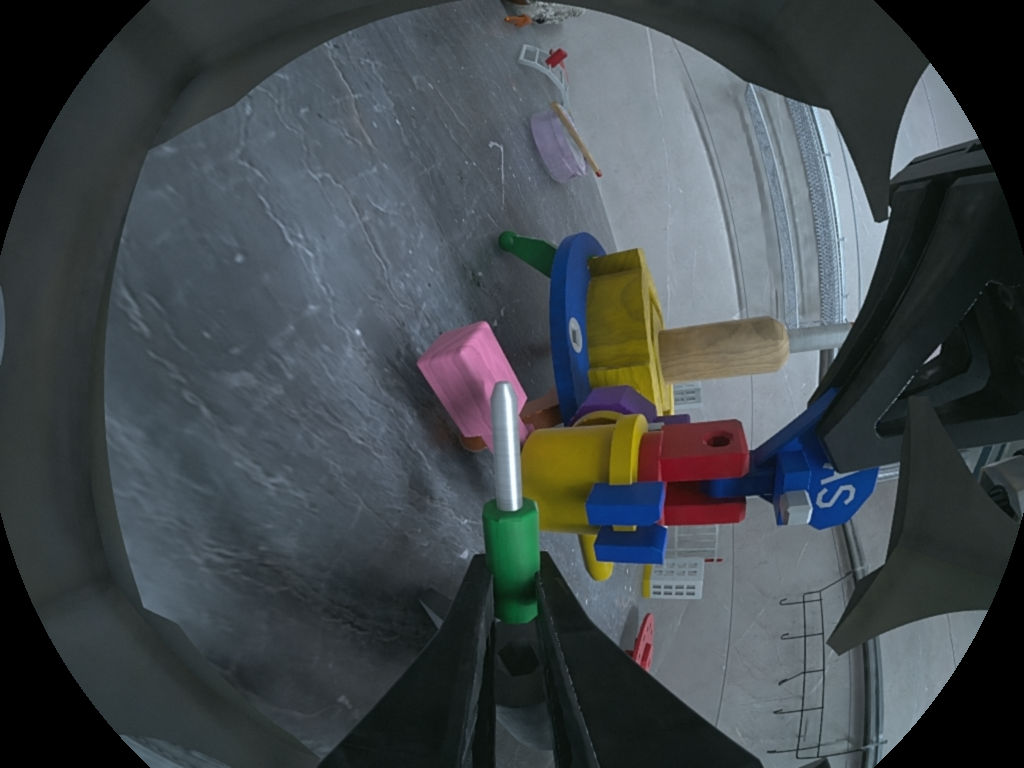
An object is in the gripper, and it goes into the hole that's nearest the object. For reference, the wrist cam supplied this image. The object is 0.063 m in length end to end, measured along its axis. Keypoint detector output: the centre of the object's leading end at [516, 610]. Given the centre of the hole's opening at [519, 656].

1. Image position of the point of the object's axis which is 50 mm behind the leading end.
[506, 439]

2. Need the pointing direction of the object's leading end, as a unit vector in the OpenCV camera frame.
[0.05, 0.99, 0.13]

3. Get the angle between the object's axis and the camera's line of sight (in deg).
47.1 deg

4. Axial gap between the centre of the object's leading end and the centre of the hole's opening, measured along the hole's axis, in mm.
28 mm

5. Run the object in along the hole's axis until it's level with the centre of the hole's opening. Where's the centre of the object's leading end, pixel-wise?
[538, 657]

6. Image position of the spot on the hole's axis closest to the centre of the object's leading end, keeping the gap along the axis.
[494, 609]

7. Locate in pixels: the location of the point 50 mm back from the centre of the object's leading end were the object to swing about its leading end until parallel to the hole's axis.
[453, 458]

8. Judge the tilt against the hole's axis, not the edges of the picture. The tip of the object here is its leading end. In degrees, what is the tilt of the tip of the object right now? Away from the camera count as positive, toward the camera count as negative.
-3.7°

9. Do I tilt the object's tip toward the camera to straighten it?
No.

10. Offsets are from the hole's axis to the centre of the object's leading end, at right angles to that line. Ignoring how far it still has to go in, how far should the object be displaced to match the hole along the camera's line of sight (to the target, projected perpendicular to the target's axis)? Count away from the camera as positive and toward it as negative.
+3 mm

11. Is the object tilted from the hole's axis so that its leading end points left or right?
left

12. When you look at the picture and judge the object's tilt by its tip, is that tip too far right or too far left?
The tip is too far left.
